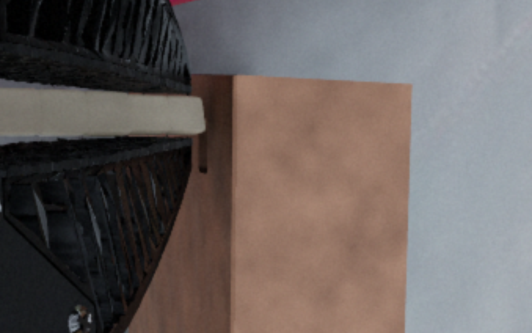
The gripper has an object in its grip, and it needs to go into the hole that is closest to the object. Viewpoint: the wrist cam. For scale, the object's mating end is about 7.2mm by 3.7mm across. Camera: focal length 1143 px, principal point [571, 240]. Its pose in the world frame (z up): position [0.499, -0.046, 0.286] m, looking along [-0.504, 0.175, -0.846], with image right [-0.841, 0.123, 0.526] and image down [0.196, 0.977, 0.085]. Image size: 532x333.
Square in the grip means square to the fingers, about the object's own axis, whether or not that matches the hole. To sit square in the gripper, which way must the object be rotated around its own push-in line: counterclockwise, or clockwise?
It must be rotated clockwise, by 11.6 degrees.

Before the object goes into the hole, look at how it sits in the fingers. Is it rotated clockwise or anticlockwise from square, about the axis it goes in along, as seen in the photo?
It's rotated anticlockwise from square.

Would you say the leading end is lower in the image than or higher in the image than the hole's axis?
Higher

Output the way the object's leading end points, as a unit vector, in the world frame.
[-0.94, 0.15, -0.31]

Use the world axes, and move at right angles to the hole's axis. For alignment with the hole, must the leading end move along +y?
Yes

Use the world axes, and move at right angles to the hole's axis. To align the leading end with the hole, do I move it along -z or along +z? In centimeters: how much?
-z, 0.28 cm

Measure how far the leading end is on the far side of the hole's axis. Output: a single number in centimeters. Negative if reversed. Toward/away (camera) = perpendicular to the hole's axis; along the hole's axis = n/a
-0.28

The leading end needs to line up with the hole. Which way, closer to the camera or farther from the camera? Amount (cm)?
Farther, 0.28 cm

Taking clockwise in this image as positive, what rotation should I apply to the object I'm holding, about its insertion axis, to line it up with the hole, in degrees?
+13.7°

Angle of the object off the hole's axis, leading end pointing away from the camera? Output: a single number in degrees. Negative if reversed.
18.0

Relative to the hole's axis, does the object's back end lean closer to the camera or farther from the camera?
Closer

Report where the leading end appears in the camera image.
[199, 116]

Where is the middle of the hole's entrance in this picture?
[203, 145]

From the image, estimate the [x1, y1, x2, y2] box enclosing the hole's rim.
[198, 117, 207, 173]

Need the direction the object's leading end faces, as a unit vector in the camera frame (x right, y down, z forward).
[0.65, -0.06, 0.76]

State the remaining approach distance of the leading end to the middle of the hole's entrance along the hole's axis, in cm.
0.13 cm

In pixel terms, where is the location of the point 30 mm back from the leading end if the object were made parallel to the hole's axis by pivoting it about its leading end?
[14, 110]

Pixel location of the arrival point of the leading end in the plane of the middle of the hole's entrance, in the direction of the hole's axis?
[206, 116]
